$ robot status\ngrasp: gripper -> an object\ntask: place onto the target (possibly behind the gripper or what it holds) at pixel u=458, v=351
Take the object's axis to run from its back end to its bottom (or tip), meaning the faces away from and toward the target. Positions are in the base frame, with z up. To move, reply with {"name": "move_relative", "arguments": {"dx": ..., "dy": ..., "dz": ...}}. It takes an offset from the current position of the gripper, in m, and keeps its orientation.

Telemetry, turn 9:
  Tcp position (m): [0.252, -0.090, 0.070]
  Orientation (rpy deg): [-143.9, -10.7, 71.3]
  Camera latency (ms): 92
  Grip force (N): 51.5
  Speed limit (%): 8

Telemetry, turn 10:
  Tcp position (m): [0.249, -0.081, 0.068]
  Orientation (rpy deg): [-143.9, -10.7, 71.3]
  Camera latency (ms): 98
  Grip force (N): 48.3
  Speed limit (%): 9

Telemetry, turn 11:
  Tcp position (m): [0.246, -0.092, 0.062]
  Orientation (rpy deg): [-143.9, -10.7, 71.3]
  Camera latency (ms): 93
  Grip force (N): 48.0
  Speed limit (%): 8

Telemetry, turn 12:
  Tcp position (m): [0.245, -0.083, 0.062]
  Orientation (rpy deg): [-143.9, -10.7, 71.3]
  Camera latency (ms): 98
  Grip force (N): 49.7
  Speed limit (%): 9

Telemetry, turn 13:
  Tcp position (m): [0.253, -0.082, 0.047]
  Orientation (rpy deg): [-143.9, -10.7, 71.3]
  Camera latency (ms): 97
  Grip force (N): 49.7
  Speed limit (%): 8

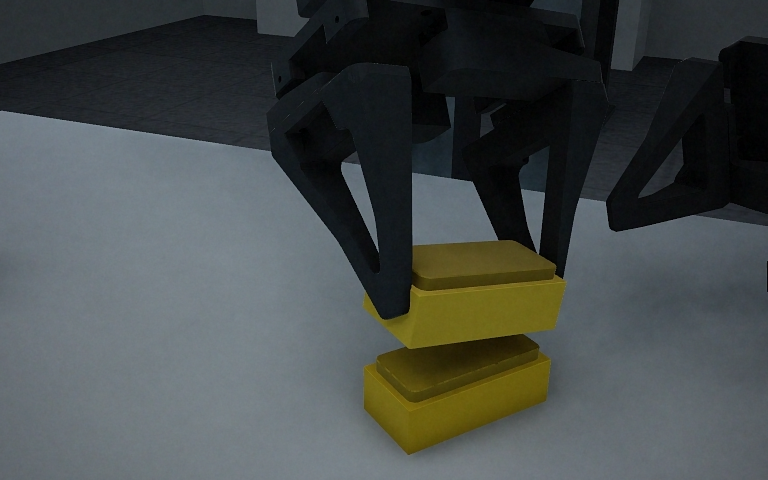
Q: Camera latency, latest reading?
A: 97 ms
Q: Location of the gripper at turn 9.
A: [0.252, -0.090, 0.070]
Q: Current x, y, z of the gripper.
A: [0.253, -0.082, 0.047]
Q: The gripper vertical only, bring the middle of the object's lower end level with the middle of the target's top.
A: {"name": "move_relative", "arguments": {"dx": 0.000, "dy": 0.000, "dz": -0.016}}
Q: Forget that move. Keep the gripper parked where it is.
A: {"name": "move_relative", "arguments": {"dx": 0.000, "dy": 0.000, "dz": 0.000}}
